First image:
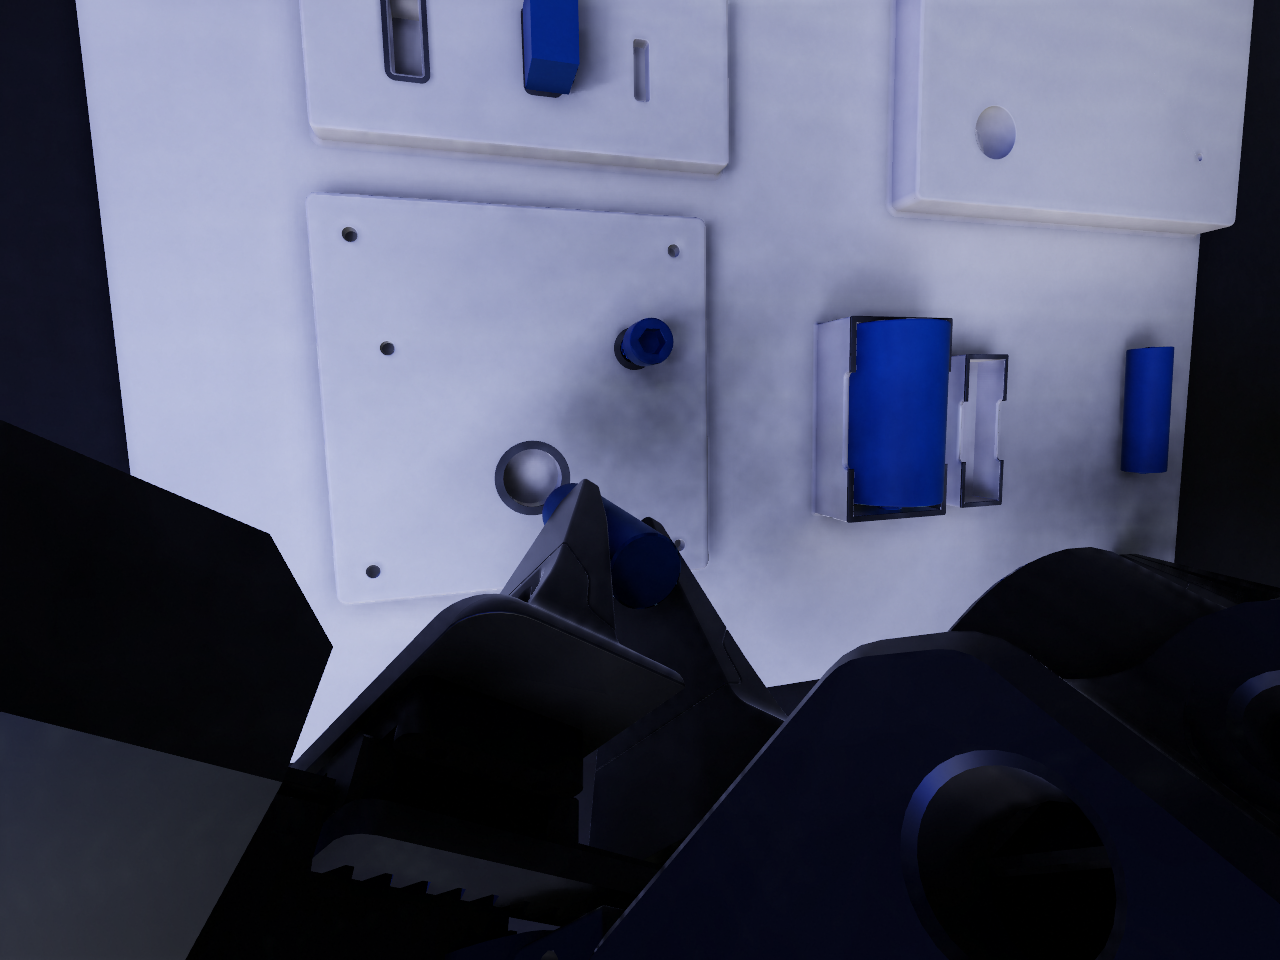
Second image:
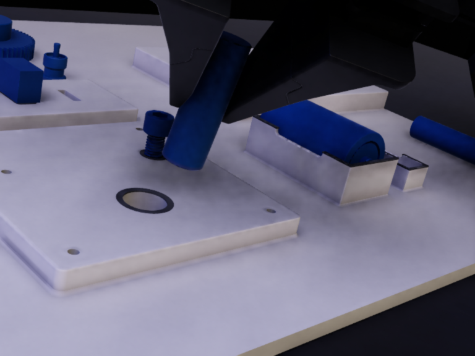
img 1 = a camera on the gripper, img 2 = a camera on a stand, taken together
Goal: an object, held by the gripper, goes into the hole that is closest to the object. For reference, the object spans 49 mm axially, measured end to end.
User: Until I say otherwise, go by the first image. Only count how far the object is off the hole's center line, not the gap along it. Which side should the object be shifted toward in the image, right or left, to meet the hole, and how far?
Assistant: Left, 7.8 mm

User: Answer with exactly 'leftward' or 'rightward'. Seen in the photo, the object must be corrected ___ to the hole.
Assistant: leftward

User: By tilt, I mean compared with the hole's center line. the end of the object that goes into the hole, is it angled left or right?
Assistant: left

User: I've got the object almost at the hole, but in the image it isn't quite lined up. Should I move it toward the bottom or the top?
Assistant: top

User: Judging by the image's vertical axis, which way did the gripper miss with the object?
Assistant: Down

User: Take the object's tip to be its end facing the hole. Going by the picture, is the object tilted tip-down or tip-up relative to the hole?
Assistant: tip-up

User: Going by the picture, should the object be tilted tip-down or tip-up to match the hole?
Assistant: tip-down

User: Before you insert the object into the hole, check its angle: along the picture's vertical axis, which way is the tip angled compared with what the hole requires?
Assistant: Up
